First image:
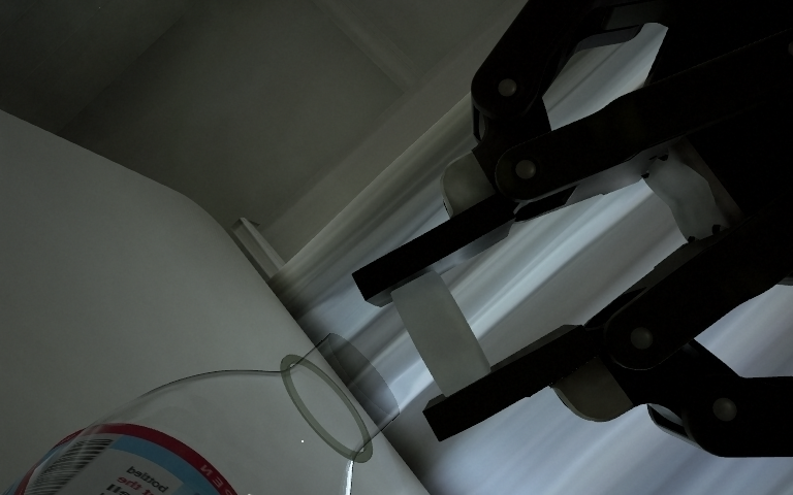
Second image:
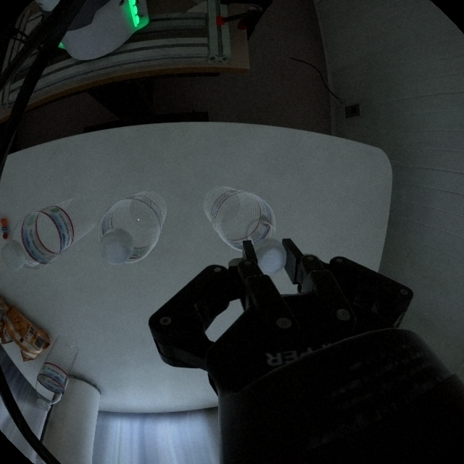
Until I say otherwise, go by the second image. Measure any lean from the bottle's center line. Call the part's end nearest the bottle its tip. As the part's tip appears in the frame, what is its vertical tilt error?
Tip tilted up

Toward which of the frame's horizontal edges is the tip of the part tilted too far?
Toward the top edge

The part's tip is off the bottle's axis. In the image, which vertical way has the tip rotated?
Up

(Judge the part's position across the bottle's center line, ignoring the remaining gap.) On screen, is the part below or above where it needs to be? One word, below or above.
below

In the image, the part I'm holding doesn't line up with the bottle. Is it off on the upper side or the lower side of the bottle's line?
lower

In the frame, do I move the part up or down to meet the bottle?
up

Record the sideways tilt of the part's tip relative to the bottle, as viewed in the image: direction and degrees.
Right, 13°

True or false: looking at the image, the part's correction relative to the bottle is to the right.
True

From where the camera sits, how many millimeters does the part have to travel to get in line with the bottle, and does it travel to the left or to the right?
1.9 mm, to the right

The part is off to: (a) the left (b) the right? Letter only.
a
